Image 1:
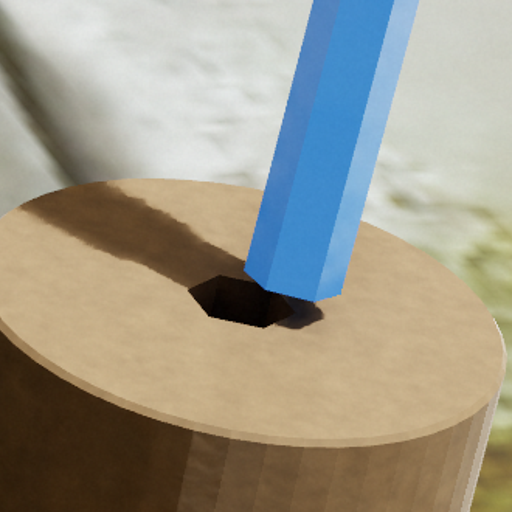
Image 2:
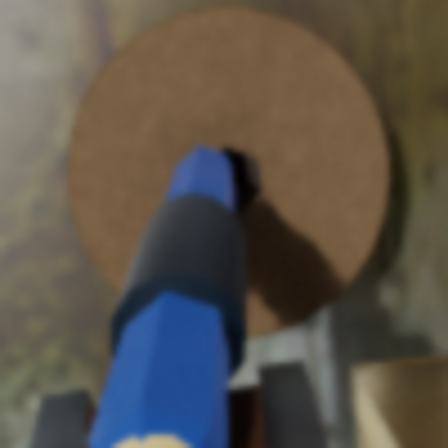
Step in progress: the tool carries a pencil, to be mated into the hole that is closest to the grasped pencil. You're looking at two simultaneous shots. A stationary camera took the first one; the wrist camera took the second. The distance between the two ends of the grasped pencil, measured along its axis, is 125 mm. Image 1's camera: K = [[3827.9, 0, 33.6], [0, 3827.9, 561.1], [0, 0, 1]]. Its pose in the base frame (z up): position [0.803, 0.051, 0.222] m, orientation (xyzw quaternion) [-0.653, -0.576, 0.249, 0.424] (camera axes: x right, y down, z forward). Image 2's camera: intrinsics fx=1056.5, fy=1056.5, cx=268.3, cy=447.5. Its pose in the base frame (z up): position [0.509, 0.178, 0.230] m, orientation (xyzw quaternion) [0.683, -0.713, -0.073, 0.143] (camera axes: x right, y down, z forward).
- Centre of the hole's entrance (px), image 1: (241, 301)
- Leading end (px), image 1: (292, 282)
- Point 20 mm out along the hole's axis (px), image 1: (282, 110)
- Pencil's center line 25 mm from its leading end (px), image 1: (358, 31)
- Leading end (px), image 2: (205, 175)
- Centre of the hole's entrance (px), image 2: (231, 180)
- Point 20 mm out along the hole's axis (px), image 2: (241, 189)
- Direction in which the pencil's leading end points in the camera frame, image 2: [-0.03, -0.41, 0.91]
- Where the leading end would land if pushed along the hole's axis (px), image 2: (204, 174)
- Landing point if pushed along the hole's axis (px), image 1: (286, 308)
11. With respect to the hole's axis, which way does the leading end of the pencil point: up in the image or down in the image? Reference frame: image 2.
Up
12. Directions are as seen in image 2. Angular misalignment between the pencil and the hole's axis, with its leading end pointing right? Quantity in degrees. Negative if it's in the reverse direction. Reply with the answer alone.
5
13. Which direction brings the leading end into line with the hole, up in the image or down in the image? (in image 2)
Down
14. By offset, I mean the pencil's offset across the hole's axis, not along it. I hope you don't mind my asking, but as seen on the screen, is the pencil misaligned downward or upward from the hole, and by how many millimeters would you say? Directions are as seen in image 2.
Upward, 0.9 mm
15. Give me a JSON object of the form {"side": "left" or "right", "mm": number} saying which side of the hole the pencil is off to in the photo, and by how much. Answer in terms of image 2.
{"side": "left", "mm": 4.2}
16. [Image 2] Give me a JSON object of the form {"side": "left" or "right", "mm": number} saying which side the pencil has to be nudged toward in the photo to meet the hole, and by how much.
{"side": "right", "mm": 4.2}
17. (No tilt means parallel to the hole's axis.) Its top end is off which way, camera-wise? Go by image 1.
Away from the camera.
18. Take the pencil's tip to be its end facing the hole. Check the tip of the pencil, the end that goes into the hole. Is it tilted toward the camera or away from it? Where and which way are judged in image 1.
Toward the camera
